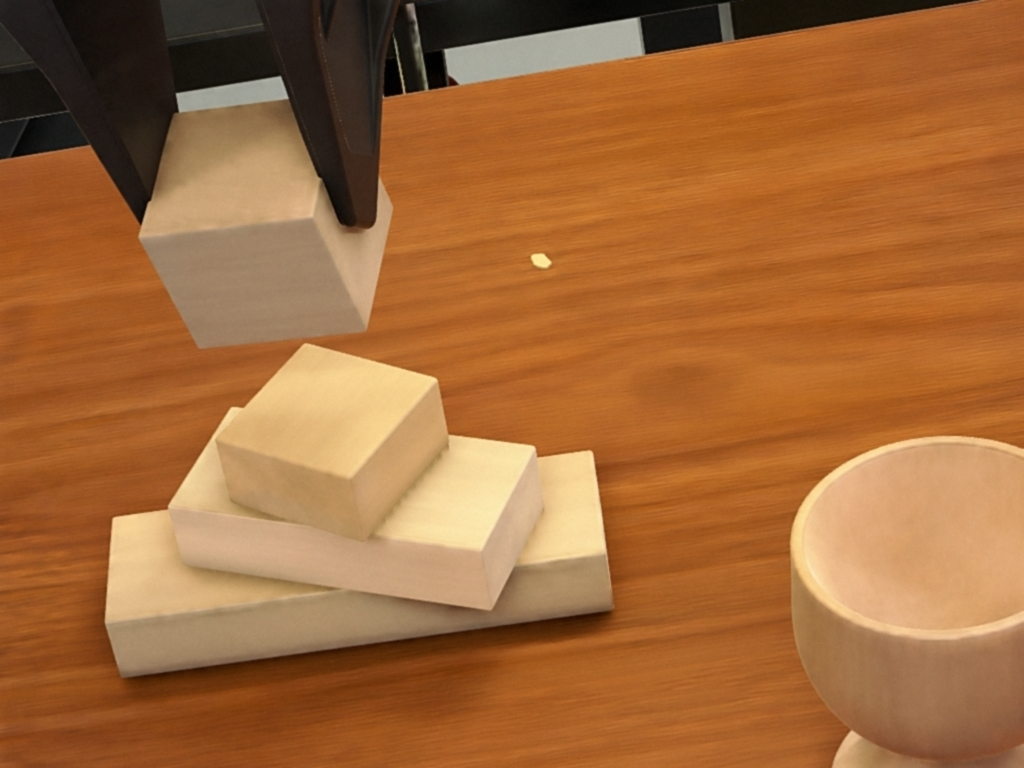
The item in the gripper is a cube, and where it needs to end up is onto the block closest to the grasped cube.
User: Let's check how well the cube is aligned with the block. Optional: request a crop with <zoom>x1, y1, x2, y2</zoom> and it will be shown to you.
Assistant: <zoom>0, 10, 620, 630</zoom>
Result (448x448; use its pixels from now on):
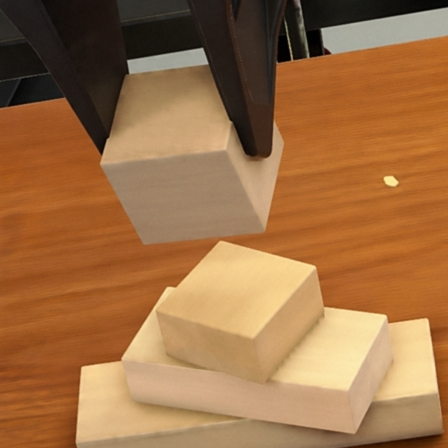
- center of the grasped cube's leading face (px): (214, 194)
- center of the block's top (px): (235, 287)
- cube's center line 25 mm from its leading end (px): (178, 119)
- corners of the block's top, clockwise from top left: (219, 238), (317, 264), (252, 338), (152, 309)
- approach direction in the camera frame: [0.13, 0.78, 0.62]
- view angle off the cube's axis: 48.1°
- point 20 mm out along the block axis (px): (221, 221)
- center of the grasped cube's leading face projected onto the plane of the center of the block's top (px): (235, 288)
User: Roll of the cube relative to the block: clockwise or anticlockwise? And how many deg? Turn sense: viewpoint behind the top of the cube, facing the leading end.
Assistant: anticlockwise, 21.0°
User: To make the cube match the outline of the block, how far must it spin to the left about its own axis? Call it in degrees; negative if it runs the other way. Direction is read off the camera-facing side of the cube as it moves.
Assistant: 21.0
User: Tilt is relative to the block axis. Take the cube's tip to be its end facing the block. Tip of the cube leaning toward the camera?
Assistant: No
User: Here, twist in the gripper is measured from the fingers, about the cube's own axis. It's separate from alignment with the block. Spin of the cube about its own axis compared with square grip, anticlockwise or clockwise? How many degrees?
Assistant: clockwise, 1.9°
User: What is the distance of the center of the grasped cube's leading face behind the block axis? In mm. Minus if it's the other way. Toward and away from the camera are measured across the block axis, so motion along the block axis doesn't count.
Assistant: -0.6
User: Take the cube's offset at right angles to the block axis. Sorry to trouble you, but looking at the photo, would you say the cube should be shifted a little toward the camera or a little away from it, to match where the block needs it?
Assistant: away
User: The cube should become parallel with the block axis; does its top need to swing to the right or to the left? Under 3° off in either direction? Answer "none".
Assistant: right
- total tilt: 12.5°
